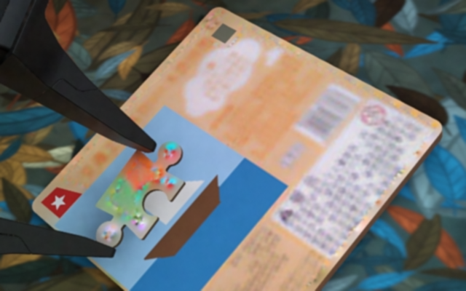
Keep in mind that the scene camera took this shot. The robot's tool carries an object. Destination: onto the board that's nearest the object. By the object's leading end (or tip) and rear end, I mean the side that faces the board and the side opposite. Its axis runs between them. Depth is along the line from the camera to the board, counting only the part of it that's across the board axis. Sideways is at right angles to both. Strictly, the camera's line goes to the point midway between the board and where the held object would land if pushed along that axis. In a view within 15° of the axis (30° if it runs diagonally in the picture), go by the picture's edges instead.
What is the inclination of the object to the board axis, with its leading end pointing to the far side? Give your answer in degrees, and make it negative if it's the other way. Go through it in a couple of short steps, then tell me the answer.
Leading end at (141, 195)
10 mm back along its center line: (132, 189)
If it were straight, that would be at (131, 184)
The difference has a component of 4.0 px to the near side
At about 1.97 px/mm, that's 4.0 / 1.97 = 2.0 mm
Its rear end leans asin(2.0 / 10) = 12° that way, so its leading end points to the far side
Answer: 12
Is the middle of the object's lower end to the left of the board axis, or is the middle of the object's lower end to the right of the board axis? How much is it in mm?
left, 37.2 mm
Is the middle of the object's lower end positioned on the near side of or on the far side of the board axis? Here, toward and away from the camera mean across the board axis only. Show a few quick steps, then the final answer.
Leading end at (141, 195), board at (224, 168)
Gap along the axis ≈ 39.4 mm
Pushed straight on, it lands at (173, 233)
Its miss has a component of 22.2 px to the near side
Scale that way ≈ 1.8 px/mm
Offset = 22.2 / 1.8 = 12.3 mm
Answer: near side
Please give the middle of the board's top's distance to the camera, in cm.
37.2 cm
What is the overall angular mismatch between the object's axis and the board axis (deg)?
13°
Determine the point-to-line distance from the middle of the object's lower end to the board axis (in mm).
39.2 mm
